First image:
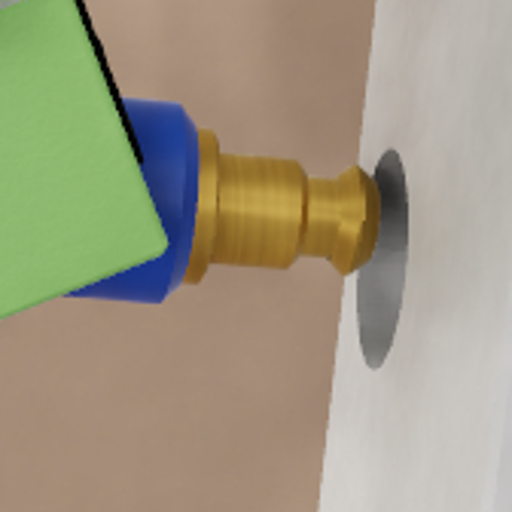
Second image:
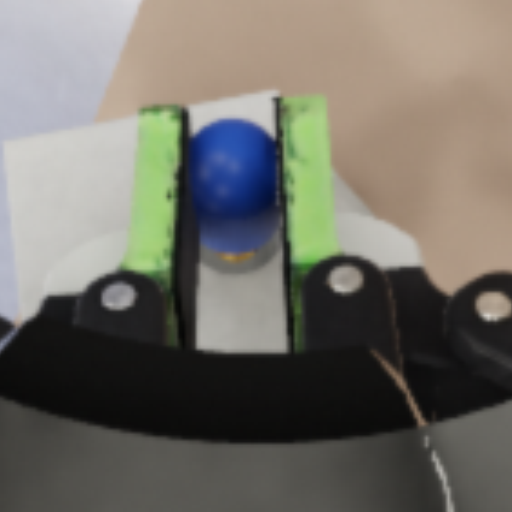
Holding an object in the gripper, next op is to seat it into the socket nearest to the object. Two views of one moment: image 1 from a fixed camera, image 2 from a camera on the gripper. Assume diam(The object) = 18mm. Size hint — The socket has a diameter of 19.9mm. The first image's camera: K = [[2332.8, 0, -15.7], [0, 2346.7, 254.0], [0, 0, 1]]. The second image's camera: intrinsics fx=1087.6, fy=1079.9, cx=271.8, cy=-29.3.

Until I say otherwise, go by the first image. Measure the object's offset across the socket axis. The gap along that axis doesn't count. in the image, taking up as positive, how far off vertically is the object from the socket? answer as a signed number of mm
+3.2 mm

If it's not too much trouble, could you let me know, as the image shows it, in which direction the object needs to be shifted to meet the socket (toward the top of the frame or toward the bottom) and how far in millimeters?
Toward the bottom of the frame, 3.2 mm

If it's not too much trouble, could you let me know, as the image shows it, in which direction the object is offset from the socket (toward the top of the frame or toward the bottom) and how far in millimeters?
Toward the top of the frame, 3.2 mm
